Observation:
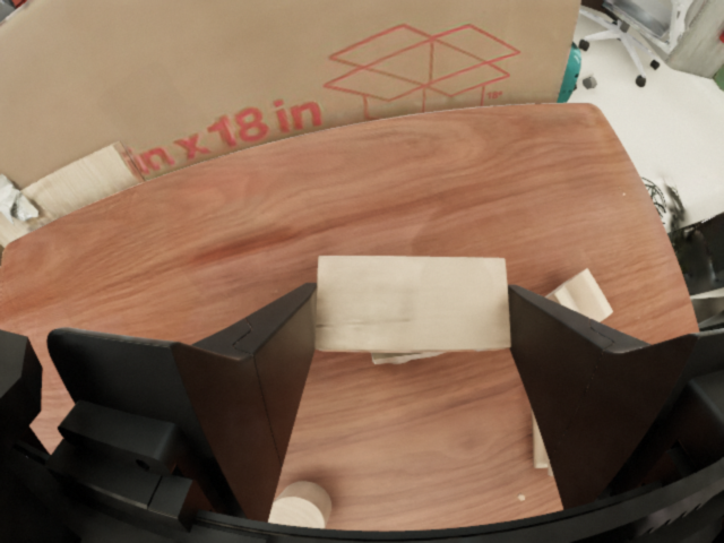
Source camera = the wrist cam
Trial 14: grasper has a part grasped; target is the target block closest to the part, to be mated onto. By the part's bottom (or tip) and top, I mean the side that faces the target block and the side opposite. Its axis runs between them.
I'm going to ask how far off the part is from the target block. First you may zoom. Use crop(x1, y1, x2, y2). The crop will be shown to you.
crop(260, 150, 540, 430)
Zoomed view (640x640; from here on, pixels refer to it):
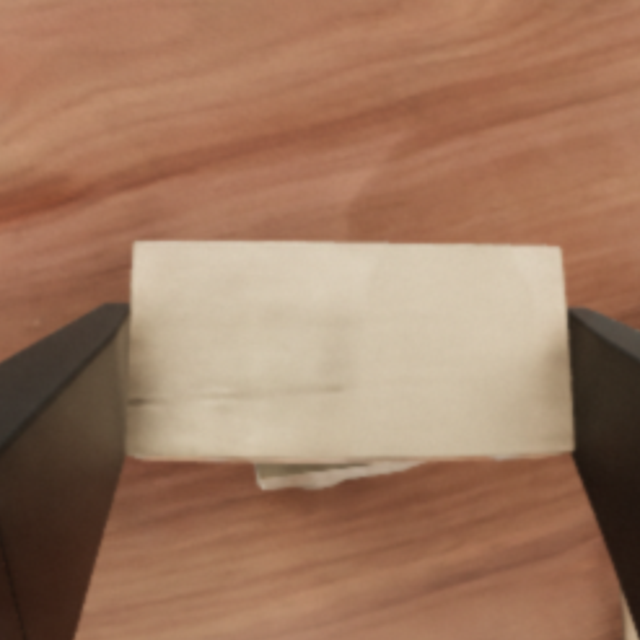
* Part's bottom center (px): [345, 365]
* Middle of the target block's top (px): [344, 371]
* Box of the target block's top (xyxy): [232, 265, 457, 484]
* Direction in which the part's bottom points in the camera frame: [0.03, 0.26, 0.96]
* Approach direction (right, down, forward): [0.03, 0.30, 0.95]
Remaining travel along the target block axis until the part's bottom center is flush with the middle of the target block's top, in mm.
Can't tell exactly from nearly end-on: about 0 to 8 mm. A side view would help.
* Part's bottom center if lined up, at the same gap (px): [345, 369]
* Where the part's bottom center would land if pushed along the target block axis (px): [344, 366]
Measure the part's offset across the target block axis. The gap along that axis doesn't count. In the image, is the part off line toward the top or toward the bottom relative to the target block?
Toward the top
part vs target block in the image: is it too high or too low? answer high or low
high
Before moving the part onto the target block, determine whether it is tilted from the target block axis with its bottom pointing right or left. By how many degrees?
0°
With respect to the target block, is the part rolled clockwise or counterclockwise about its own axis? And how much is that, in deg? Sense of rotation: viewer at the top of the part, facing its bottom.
Clockwise, 8°
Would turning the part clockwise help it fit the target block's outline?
No.
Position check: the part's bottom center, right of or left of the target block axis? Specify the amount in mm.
0.0 mm
